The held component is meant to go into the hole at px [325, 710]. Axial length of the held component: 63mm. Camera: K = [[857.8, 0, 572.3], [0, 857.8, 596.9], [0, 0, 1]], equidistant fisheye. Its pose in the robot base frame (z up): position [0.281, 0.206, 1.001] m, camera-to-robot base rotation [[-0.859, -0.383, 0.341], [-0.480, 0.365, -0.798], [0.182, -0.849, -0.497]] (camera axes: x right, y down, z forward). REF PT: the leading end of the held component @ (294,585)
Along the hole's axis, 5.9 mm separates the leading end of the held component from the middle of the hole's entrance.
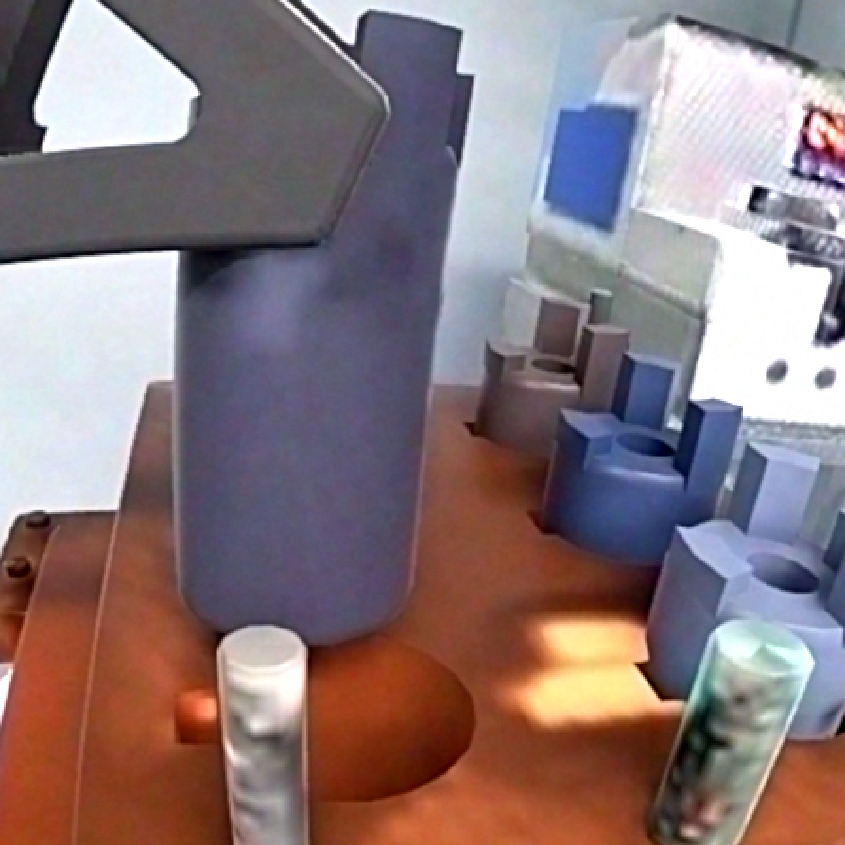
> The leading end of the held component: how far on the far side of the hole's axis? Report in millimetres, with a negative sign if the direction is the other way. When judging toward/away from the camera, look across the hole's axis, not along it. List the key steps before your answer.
Lower end at (294,585), hole at (325,710)
Gap along the axis ≈ 5.9 mm
Pushed straight in, it lands at (294,626)
Its miss has a component of 82.7 px to the far side
Scale that way ≈ 5.14 px/mm
Offset = 82.7 / 5.14 = 16.1 mm
Final answer: 16.1

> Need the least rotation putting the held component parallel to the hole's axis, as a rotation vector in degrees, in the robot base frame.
[-2, -3, 0]

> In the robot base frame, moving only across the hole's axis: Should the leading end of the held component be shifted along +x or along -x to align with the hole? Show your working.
Move right ≈ 3.7 mm, along [-0.73, -0.69, 0.00]
Move to the far side ≈ -16.1 mm, along [0.69, -0.73, 0.00]
x: 3.7 × -0.73 + -16.1 × 0.69 = -13.8 mm
Final answer: -x

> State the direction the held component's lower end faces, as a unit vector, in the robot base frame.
[-0.05, 0.04, -1.00]

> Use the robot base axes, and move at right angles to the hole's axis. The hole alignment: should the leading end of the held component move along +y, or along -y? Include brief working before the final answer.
Move right ≈ 3.7 mm, along [-0.73, -0.69, 0.00]
Move to the far side ≈ -16.1 mm, along [0.69, -0.73, 0.00]
y: 3.7 × -0.69 + -16.1 × -0.73 = 9.2 mm
Final answer: +y

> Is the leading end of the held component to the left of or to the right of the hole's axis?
left

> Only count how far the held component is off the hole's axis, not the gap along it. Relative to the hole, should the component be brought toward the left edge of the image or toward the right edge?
It should be brought toward the right edge.

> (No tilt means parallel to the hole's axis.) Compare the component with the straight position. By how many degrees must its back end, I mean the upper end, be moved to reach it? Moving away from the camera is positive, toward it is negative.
-4°

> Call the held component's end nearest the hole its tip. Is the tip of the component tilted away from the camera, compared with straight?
No

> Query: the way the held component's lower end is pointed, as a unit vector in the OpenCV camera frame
[-0.16, 0.88, 0.44]

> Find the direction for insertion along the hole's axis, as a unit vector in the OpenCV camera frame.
[-0.18, 0.85, 0.50]

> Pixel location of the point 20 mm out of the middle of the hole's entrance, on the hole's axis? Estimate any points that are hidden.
(330,547)

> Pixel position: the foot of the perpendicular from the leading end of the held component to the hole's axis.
(326,666)
